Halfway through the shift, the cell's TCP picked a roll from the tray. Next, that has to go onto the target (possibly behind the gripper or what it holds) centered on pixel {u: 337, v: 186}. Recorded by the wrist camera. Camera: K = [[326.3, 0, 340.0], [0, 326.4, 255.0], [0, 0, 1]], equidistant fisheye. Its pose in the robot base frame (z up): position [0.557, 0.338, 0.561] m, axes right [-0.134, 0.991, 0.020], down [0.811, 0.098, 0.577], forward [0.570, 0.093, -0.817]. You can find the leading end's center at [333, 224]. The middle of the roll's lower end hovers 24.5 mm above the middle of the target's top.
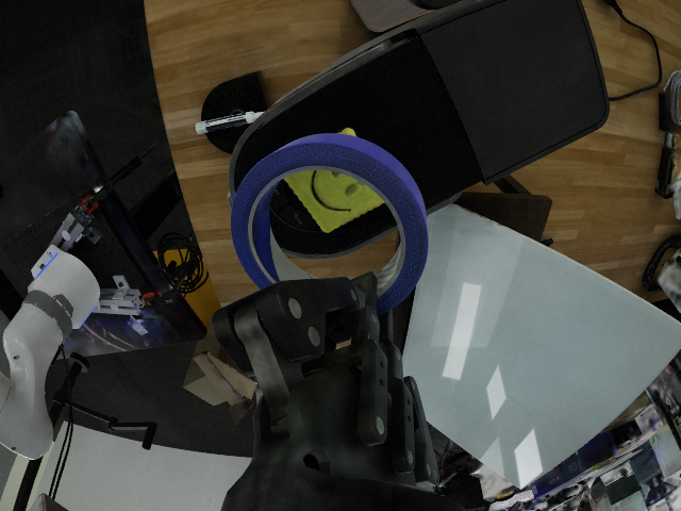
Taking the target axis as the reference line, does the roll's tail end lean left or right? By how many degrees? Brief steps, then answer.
Leading end at [333, 224]
20 mm back along its center line: [324, 241]
If it were straight, that would be at [333, 244]
The difference has a component of 8.5 px left
At about 1.97 px/mm, that's 8.5 / 1.97 = 4.3 mm
Its tail end leans asin(4.3 / 20) = 12° that way, so its leading end points right
So: Left, 12°
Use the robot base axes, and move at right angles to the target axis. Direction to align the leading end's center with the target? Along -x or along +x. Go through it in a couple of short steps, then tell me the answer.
Move right ≈ 2.7 mm, along [-0.14, 0.99, 0.00]
Move to the far side ≈ -12.7 mm, along [0.99, 0.14, 0.00]
x: 2.7 × -0.14 + -12.7 × 0.99 = -13.0 mm
So: -x
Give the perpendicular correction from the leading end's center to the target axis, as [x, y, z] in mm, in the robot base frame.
[-13.0, 0.9, 0.0]
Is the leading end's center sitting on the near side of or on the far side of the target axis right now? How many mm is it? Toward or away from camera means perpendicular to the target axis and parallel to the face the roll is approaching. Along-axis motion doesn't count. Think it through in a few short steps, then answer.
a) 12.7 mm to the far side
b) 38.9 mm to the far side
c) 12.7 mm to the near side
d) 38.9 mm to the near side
Leading end at [333, 224], target at [337, 186]
Gap along the axis ≈ 24.5 mm
Pushed straight on, it lands at [333, 205]
Its miss has a component of 18.7 px to the far side
Scale that way ≈ 1.47 px/mm
Offset = 18.7 / 1.47 = 12.7 mm
So: a
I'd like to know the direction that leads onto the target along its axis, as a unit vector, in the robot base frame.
[0.00, 0.00, -1.00]
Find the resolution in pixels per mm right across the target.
1.7
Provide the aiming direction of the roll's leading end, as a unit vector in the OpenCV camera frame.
[0.20, -0.50, 0.84]
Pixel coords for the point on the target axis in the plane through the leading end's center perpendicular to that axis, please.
[338, 204]
